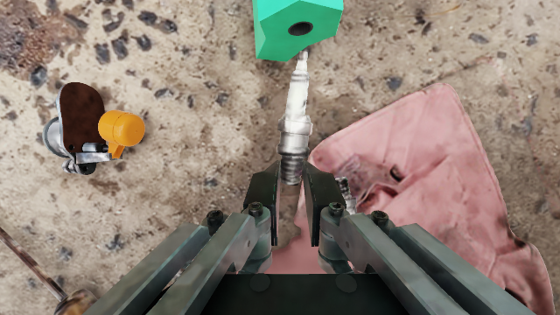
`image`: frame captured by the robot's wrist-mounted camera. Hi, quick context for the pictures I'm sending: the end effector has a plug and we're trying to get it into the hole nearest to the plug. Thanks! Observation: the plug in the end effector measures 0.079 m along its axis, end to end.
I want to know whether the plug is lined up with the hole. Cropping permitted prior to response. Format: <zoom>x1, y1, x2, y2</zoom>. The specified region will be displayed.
<zoom>200, 0, 390, 190</zoom>
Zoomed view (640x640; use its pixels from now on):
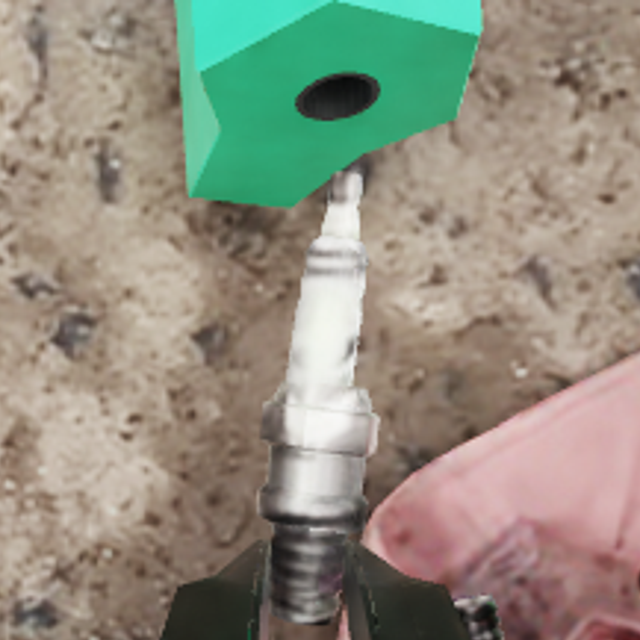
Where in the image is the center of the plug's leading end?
(346, 176)
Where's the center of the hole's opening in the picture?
(337, 97)
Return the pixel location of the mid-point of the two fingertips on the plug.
(306, 552)
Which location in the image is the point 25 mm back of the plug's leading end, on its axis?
(326, 328)
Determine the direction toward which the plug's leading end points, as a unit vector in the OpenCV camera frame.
[0.12, -0.98, -0.18]
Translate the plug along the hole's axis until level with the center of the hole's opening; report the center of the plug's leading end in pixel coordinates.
(340, 67)
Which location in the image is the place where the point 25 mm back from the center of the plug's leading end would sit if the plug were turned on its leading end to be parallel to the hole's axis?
(354, 326)
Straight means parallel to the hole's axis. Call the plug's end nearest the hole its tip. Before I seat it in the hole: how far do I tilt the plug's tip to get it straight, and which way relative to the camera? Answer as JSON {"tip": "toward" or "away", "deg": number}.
{"tip": "away", "deg": 6}
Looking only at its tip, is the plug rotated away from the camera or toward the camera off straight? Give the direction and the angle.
Toward the camera, 6°
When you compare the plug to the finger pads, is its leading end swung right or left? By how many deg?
Right, 7°
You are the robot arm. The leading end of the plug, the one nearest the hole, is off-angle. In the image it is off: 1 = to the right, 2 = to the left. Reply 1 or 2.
1
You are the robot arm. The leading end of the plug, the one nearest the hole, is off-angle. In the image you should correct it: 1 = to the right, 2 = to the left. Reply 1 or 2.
2
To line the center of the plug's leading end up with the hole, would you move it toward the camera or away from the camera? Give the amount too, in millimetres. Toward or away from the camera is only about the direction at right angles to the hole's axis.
Away, 9 mm
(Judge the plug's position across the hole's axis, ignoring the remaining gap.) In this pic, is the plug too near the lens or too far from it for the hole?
Too near
